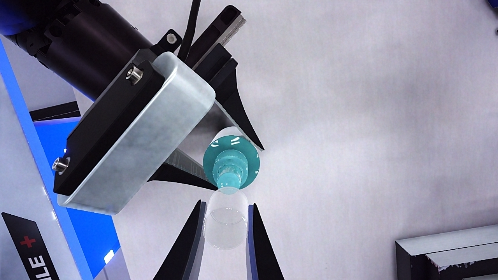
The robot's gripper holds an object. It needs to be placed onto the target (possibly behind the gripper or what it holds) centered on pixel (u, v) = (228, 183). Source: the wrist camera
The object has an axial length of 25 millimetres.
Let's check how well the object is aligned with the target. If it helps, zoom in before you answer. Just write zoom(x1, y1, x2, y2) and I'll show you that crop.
zoom(200, 150, 300, 250)
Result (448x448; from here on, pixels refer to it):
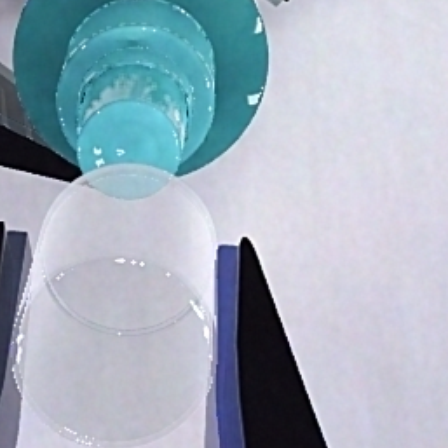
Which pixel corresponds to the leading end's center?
(128, 249)
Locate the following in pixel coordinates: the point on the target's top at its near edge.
(136, 100)
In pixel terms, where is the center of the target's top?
(128, 151)
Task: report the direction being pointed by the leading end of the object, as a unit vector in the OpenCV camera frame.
[-0.03, -0.12, 0.99]
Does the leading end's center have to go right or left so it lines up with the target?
left
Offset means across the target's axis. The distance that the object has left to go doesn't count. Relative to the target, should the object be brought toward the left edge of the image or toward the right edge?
It should be brought toward the left edge.
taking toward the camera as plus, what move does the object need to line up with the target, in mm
+2.5 mm
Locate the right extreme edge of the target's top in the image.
(181, 159)
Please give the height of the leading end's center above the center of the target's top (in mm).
24.8 mm
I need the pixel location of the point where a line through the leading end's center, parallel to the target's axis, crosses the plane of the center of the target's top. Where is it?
(138, 170)
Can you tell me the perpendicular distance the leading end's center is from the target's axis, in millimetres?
3.0 mm
